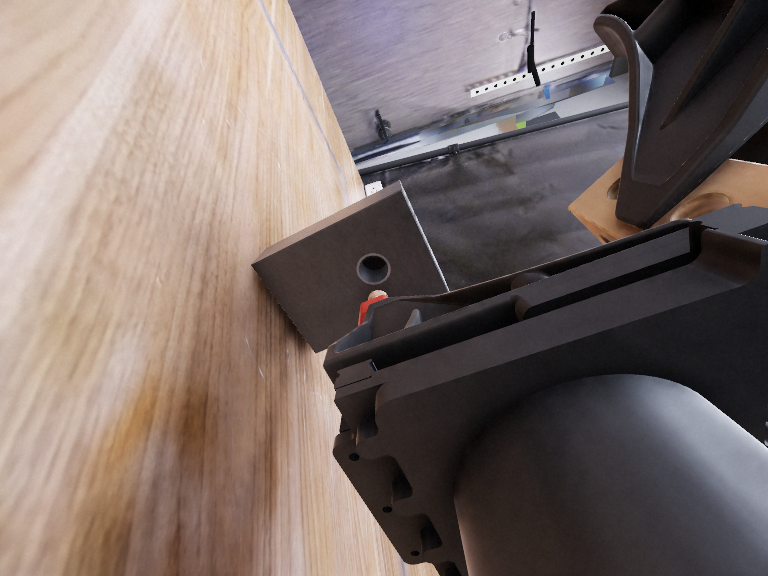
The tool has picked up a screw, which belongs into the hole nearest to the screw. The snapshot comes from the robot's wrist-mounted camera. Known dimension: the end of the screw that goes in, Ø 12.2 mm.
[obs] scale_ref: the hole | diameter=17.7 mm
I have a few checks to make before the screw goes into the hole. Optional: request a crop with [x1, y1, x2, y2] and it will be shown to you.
[330, 240, 440, 350]
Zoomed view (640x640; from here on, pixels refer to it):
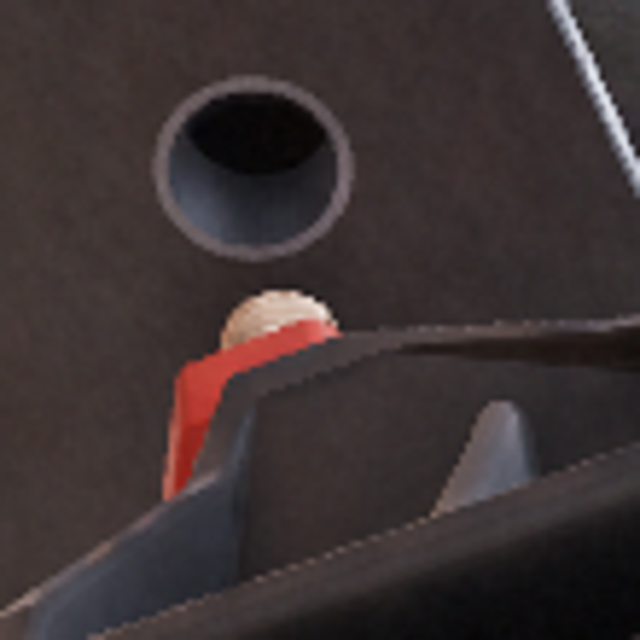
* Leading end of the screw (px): (279, 341)
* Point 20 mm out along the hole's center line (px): (247, 255)

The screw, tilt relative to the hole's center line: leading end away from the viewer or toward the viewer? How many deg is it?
Hard to tell from this view: somewhere between 11° toward and 18° away. I'd look again from closer, or from another side.

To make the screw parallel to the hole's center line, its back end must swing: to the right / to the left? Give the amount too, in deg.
Hard to tell from this view: probably between 24° left and 5° right. A closer look or another angle would help.
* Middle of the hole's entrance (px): (253, 170)
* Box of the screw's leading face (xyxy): [221, 287, 337, 393]

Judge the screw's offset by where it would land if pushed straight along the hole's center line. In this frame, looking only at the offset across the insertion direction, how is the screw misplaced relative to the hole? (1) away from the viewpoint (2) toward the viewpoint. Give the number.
1
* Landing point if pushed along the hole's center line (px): (280, 310)
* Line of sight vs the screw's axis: 26°
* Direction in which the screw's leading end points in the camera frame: [-0.08, -0.40, 0.91]
